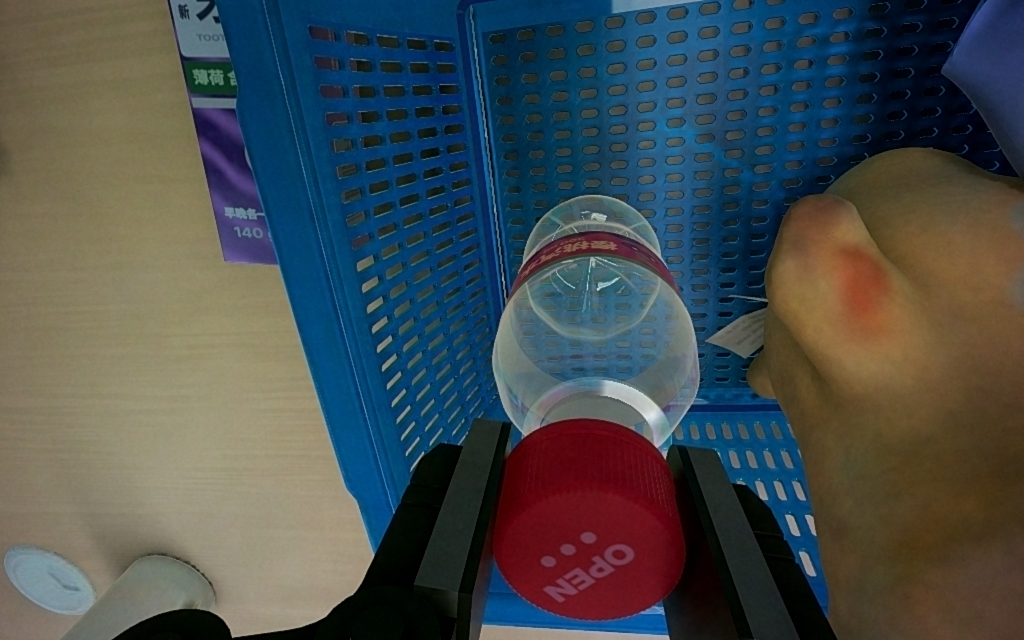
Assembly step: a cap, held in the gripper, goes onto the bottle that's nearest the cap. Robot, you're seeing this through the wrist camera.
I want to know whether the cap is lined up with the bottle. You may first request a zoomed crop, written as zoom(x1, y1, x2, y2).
zoom(420, 210, 800, 590)
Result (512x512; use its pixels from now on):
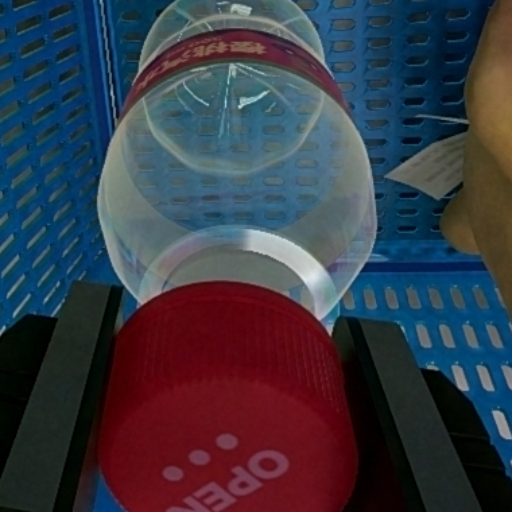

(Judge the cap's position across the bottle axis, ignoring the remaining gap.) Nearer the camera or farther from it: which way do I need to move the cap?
Farther from it.

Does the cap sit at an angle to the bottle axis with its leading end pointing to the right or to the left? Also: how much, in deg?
1° left

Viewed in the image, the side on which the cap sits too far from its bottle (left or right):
Left

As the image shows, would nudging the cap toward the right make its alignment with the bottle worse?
No

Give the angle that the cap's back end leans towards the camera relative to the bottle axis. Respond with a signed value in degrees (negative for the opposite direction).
-1

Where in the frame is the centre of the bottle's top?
[236, 316]

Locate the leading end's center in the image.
[223, 374]

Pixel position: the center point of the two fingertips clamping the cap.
[221, 390]

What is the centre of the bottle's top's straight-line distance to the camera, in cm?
11.5 cm

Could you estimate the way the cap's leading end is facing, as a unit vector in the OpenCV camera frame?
[0.12, -0.42, 0.90]

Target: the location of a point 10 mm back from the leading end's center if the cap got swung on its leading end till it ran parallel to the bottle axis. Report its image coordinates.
[222, 435]

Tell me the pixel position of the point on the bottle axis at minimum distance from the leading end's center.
[238, 421]

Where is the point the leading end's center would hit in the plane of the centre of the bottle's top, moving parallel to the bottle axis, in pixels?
[223, 274]
